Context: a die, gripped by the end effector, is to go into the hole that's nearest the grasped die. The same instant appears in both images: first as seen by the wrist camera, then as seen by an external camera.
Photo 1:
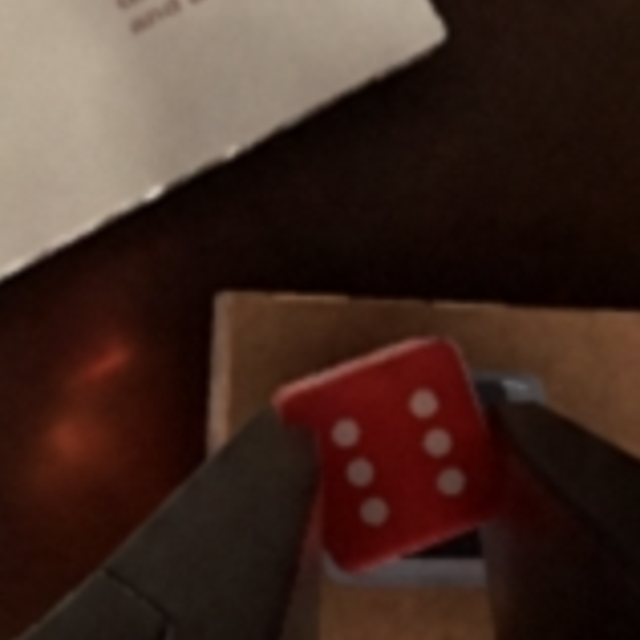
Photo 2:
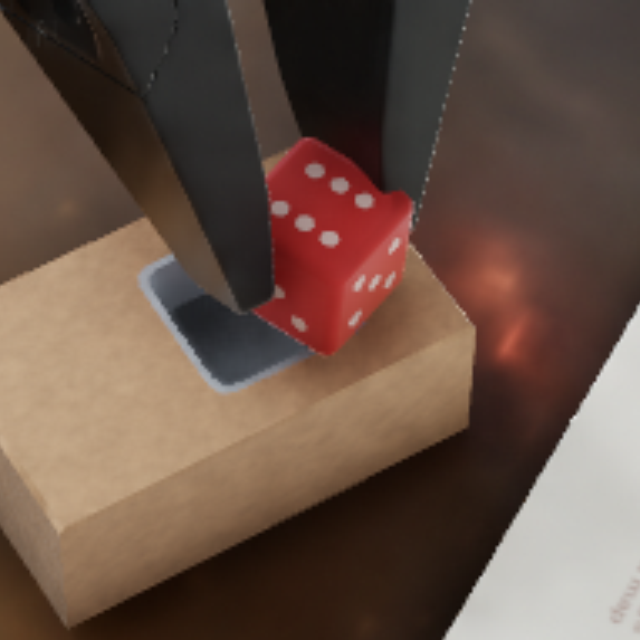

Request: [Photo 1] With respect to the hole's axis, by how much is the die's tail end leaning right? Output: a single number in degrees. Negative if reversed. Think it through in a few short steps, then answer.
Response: Leading end at (373, 444)
10 mm back along its center line: (391, 453)
If it were straight, that would be at (397, 456)
The difference has a component of 6.3 px left
At about 13.13 px/mm, that's 6.3 / 13.13 = 0.5 mm
Its tail end leans asin(0.5 / 10) = 3° that way, so its leading end points right
Answer: -3
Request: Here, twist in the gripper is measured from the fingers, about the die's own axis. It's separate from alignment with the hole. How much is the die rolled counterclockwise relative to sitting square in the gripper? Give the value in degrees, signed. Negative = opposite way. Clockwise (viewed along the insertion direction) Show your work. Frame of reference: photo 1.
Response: Across its leading end, its midline runs from (293, 474) to (453, 413)
Square in the fingers, that would run from (288, 445) to (458, 442)
So it's rolled about 20° counterclockwise
Answer: +20
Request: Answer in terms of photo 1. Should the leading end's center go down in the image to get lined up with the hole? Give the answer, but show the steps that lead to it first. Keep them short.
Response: Leading end at (373, 444), hole at (436, 478)
Gap along the axis ≈ 1.3 mm
Pushed straight in, it lands at (371, 442)
Its miss has a component of 37.2 px up in the image
Scale that way ≈ 11.96 px/mm
Offset = 37.2 / 11.96 = 3.1 mm
Answer: Yes
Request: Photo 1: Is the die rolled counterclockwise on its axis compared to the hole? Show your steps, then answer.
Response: Across its leading end, its midline runs from (293, 474) to (453, 413)
Matched to the hole, that would run from (288, 440) to (458, 447)
So it's rolled about 23° counterclockwise
Answer: Yes
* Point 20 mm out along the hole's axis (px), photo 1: (499, 511)
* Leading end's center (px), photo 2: (312, 287)
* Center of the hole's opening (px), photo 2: (250, 298)
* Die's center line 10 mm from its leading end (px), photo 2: (319, 228)
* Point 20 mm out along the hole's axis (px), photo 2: (250, 180)
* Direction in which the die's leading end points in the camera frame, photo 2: [-0.03, 0.54, 0.84]
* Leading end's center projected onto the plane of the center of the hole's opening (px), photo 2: (312, 294)
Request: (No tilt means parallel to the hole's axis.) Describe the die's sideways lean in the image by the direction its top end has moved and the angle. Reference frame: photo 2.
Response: Right, 3°
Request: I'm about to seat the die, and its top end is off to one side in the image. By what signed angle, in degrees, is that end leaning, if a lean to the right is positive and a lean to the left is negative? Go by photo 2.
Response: 3°
